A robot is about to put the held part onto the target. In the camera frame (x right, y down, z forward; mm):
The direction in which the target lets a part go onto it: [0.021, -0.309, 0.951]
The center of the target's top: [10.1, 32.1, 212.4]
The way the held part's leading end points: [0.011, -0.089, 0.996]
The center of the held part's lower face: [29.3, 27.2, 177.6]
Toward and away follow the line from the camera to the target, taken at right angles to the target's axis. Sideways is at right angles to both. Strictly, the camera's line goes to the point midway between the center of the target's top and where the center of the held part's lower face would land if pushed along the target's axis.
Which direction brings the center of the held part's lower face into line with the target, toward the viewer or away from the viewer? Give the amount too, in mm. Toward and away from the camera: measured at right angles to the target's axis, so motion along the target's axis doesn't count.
Away, 11.6 mm
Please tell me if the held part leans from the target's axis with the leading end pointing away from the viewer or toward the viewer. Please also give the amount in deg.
Away, 13°
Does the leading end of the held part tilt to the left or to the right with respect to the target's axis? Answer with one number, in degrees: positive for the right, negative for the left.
-3
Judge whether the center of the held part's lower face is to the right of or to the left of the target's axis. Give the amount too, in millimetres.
Right, 22.3 mm
